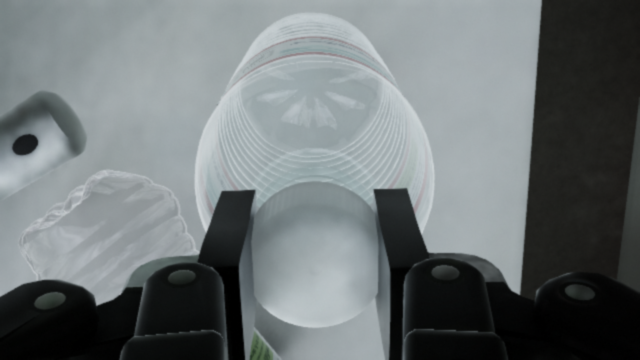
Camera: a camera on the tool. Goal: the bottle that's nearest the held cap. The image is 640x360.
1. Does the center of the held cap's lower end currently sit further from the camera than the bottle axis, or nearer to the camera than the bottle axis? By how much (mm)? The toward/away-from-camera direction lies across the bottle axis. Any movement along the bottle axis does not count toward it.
further, 0.2 mm
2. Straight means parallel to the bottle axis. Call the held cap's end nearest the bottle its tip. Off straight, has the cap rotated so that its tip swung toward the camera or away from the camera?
Toward the camera
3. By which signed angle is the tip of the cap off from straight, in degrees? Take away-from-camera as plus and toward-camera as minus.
-4°
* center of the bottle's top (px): (315, 230)
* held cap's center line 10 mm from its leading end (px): (315, 266)
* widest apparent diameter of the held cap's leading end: 134 px
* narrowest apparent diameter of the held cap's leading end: 119 px
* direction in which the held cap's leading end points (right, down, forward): [0.00, -0.37, 0.93]
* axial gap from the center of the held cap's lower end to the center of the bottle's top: 6.6 mm
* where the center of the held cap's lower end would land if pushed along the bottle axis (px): (315, 231)
